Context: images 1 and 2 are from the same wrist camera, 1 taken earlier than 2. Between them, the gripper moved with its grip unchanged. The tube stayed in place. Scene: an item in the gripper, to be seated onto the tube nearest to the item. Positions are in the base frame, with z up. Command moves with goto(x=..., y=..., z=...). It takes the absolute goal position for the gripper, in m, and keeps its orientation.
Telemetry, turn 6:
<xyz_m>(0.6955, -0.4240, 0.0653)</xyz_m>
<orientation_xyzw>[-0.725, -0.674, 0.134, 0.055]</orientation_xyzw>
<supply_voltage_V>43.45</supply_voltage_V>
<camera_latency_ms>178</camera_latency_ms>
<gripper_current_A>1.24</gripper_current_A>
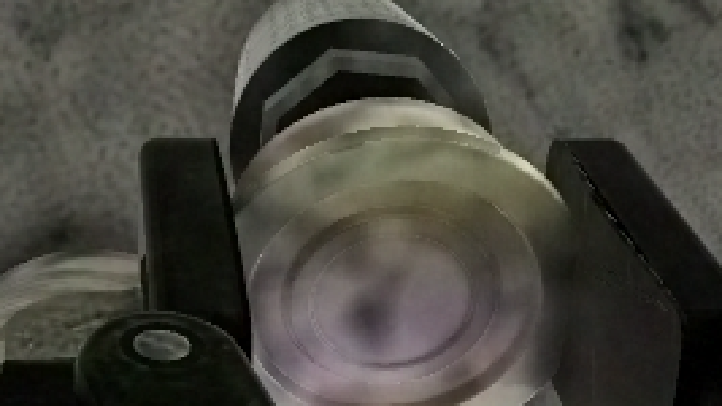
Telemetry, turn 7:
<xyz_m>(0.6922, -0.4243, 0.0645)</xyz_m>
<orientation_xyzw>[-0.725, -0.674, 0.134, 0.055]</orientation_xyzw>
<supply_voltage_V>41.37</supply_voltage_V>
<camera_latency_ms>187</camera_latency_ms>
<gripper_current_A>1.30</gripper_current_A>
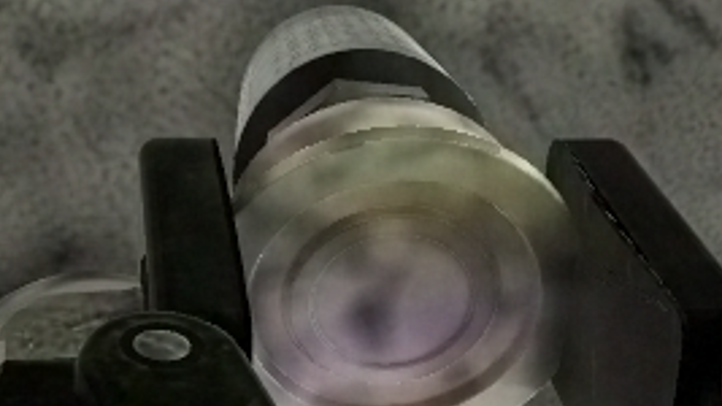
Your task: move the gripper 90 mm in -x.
goto(x=0.6022, y=-0.4243, z=0.0645)
